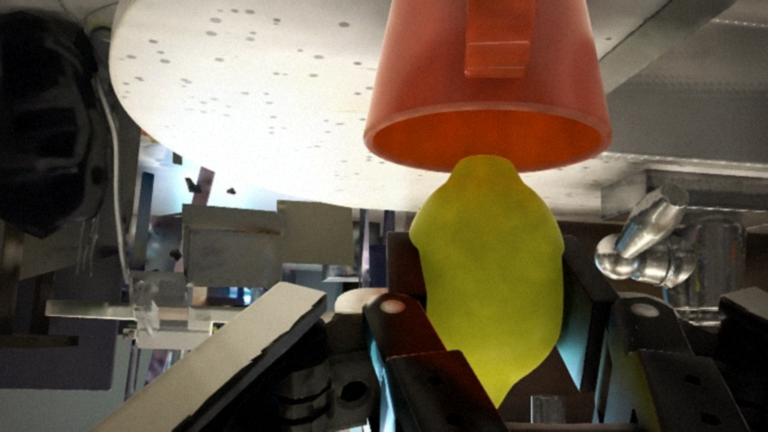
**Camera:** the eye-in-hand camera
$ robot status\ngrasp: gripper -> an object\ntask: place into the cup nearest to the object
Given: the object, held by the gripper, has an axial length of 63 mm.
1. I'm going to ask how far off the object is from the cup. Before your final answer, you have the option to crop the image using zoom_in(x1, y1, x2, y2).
zoom_in(220, 2, 650, 432)
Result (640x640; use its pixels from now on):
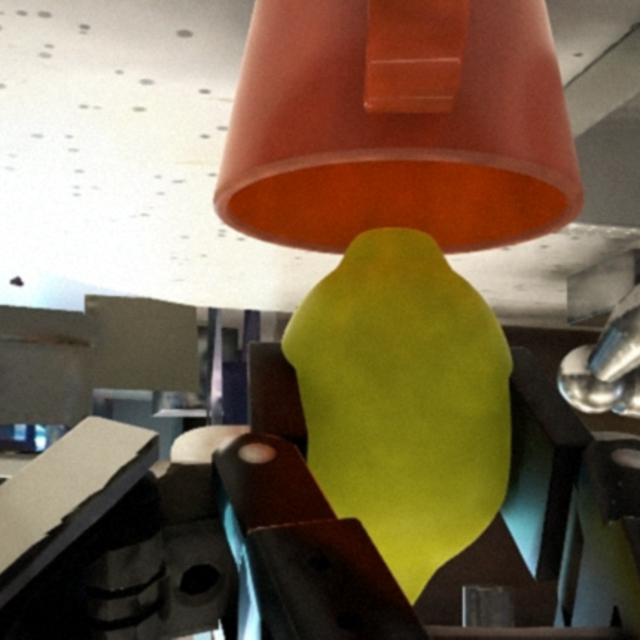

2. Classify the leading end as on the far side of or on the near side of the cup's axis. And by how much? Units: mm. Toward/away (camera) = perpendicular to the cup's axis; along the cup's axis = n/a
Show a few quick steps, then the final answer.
Leading end at (393, 230), cup at (393, 216)
Gap along the axis ≈ 0.4 mm
Pushed straight in, it lands at (393, 228)
Its miss has a component of 12.3 px to the far side
Scale that way ≈ 1.63 px/mm
Offset = 12.3 / 1.63 = 7.5 mm
So: far side, 7.5 mm

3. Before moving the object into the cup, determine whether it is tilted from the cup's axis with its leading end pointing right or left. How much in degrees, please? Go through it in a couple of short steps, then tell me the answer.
Leading end at (393, 230)
50 mm back along its center line: (393, 534)
If it were straight, that would be at (390, 534)
The difference has a component of 2.8 px right
At about 6.35 px/mm, that's 2.8 / 6.35 = 0.4 mm
Its back end leans asin(0.4 / 50) = 0° that way
So: 0°

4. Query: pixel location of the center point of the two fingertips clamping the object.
(383, 386)

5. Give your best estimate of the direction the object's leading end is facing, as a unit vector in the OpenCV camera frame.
[0.03, -0.98, 0.17]
